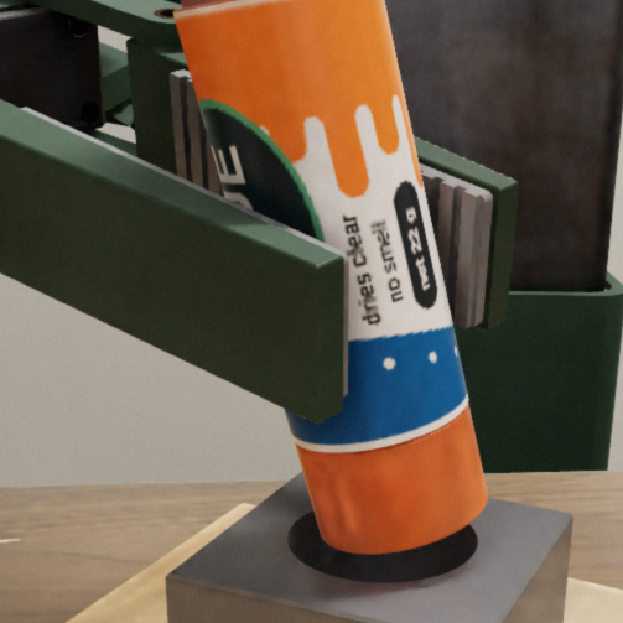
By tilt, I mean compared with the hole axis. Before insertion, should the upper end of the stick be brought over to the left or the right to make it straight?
right
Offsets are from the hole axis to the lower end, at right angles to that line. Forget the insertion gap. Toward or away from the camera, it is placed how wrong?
Too much toward the camera
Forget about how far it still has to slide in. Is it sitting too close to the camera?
Yes
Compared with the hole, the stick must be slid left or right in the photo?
Left
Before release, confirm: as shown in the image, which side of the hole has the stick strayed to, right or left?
Right
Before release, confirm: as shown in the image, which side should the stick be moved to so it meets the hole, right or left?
Left
